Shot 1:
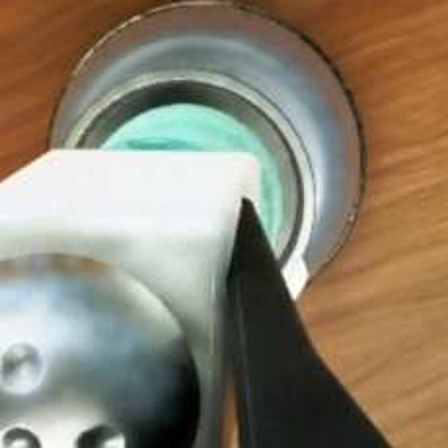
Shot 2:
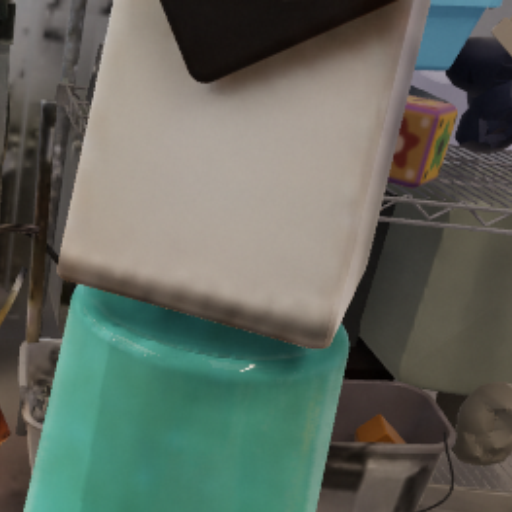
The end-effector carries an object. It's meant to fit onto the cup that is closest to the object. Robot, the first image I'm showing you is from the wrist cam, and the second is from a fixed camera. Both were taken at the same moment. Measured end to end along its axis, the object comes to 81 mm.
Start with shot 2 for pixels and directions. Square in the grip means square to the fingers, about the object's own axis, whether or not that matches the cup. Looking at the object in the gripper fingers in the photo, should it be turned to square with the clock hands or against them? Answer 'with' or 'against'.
against
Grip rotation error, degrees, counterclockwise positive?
-8°
